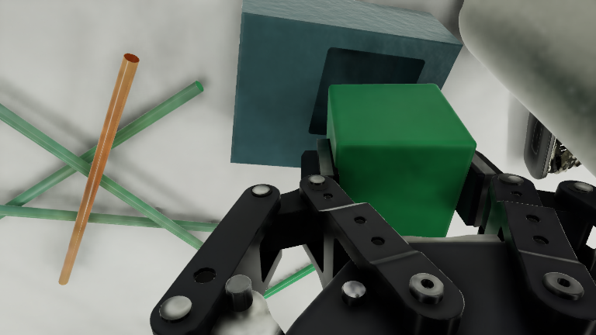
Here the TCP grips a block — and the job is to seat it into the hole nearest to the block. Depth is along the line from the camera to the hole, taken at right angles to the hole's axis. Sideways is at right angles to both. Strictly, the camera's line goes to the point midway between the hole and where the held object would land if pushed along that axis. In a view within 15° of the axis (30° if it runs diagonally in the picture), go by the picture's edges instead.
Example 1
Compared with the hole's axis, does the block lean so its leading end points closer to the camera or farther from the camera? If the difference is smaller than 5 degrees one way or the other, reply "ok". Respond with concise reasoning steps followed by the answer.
Leading end at (376, 129)
50 mm back along its center line: (397, 197)
If it were straight, that would be at (408, 204)
The difference has a component of 9.3 px closer to the camera
At about 1.64 px/mm, that's 9.3 / 1.64 = 5.7 mm
Its tail end leans asin(5.7 / 50) = 7° that way, so its leading end points farther from the camera
Final answer: Farther
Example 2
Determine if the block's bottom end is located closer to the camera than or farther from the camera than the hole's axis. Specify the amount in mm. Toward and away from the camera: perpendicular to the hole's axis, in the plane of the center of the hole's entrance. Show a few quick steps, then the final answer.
Leading end at (376, 129), hole at (363, 99)
Gap along the axis ≈ 20.6 mm
Pushed straight in, it lands at (366, 107)
Its miss has a component of 8.8 px farther from the camera
Scale that way ≈ 1.54 px/mm
Offset = 8.8 / 1.54 = 5.7 mm
Final answer: 5.7 mm farther
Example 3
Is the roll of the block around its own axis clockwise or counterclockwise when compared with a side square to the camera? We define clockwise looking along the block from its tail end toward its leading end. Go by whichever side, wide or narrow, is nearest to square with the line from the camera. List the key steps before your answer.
Across its leading end, its midline runs from (326, 130) to (426, 129)
Square to the camera, that would run from (329, 144) to (426, 113)
So it's rolled about 21° clockwise
Final answer: Clockwise
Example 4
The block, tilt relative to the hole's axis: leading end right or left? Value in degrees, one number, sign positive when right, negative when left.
+3
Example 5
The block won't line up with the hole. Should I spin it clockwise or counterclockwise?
Spin it 11° clockwise.
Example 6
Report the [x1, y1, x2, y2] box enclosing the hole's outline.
[307, 46, 426, 141]
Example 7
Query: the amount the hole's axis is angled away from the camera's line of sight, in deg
35
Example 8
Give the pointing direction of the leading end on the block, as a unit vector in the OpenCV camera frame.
[0.01, -0.61, 0.79]
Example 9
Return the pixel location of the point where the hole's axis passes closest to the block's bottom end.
(372, 121)
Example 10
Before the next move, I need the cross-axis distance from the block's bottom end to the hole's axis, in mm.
5.7
